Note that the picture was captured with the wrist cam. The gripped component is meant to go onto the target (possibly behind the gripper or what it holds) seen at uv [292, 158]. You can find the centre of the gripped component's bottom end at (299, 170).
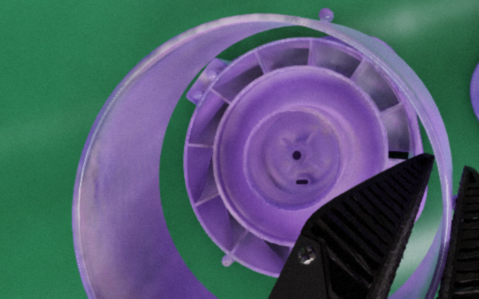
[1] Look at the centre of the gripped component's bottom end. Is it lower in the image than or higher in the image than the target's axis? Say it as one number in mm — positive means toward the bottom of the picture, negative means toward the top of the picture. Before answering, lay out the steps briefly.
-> Leading end at (299, 170), target at (292, 158)
Gap along the axis ≈ 32.7 mm
Pushed straight on, it lands at (312, 159)
Its miss has a component of 1.2 px toward the bottom of the picture
Scale that way ≈ 2.09 px/mm
Offset = 1.2 / 2.09 = 0.6 mm
=> 0.6
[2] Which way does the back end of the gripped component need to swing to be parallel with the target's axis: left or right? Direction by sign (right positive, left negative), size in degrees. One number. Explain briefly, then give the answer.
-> Leading end at (299, 170)
30 mm back along its center line: (275, 189)
If it were straight, that would be at (281, 185)
The difference has a component of 5.6 px left
At about 2.88 px/mm, that's 5.6 / 2.88 = 1.9 mm
Its back end leans asin(1.9 / 30) = 4° that way, so its leading end points right
=> 4
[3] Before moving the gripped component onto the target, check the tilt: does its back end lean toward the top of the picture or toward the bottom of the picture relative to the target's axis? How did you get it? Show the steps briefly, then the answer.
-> Leading end at (299, 170)
30 mm back along its center line: (275, 189)
If it were straight, that would be at (281, 185)
The difference has a component of 4.4 px toward the bottom of the picture
At about 3.01 px/mm, that's 4.4 / 3.01 = 1.5 mm
Its back end leans asin(1.5 / 30) = 3° that way, so its leading end points toward the top of the picture
=> Down
